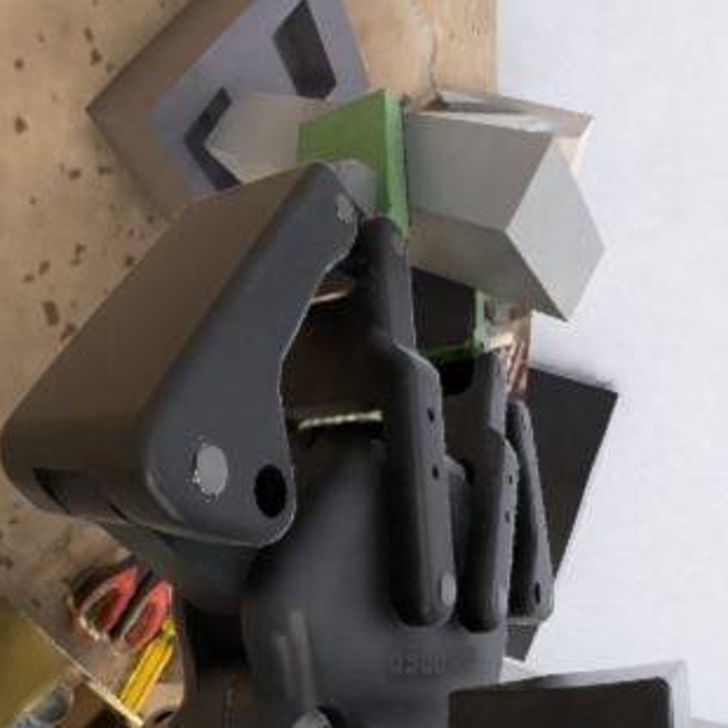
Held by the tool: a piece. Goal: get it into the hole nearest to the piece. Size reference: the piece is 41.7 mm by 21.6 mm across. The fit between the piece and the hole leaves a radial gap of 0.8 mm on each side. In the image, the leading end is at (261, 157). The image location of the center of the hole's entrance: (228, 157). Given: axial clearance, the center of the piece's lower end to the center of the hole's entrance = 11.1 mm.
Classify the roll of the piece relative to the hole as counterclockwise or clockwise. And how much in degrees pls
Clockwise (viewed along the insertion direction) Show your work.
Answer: Across its leading end, its midline runs from (241, 183) to (280, 132)
Matched to the hole, that would run from (239, 180) to (282, 135)
So it's rolled about 8° counterclockwise
=> Counterclockwise, 8°

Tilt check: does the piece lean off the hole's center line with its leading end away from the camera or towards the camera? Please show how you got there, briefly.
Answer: If it were straight, the piece would be seen about 51° from end-on
It's seen about 35° from end-on
Its tail end leans 51 - 35 = 16° towards the camera, so its leading end points away from the camera
=> Away

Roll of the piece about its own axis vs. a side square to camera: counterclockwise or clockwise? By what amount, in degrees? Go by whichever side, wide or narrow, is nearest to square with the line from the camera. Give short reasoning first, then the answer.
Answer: Across its leading end, its midline runs from (241, 183) to (280, 132)
Square to the camera, that would run from (252, 189) to (270, 125)
So it's rolled about 26° clockwise
=> Clockwise, 26°

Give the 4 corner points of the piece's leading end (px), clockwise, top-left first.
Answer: (242, 90), (314, 170), (279, 219), (200, 142)

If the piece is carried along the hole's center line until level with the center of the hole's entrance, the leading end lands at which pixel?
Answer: (236, 151)

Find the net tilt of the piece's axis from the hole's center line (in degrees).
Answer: 17°
